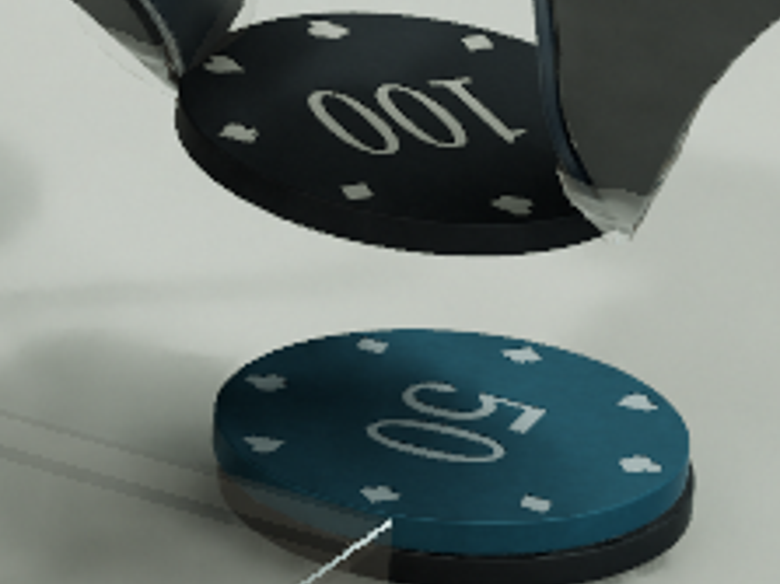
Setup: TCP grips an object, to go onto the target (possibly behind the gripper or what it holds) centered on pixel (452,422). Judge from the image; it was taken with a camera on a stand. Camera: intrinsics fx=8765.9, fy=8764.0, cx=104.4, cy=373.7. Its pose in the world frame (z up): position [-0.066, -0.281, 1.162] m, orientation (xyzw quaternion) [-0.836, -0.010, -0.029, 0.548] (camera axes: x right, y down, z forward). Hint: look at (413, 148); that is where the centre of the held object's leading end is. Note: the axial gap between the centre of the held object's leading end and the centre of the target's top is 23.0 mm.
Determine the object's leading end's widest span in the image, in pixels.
483

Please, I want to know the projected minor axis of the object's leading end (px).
203

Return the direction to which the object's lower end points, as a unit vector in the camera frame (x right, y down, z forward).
[-0.12, 0.88, 0.45]

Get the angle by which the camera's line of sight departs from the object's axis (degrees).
65

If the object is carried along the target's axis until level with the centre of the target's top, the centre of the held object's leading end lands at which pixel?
(392, 411)

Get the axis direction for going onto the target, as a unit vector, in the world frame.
[0.00, 0.00, -1.00]

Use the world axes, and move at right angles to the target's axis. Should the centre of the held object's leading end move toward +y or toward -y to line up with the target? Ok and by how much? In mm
1.6 mm -y

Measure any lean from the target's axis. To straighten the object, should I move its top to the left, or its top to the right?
Top to the left

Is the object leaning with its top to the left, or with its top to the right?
Top to the right

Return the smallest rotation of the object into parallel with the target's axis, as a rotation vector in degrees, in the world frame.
[-4, -4, 0]

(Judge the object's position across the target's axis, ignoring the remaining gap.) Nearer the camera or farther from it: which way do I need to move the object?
Nearer the camera.

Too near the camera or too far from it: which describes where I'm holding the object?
Too far from it.

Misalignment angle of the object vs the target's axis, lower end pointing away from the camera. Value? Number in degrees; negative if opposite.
3

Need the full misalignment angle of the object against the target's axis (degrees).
5
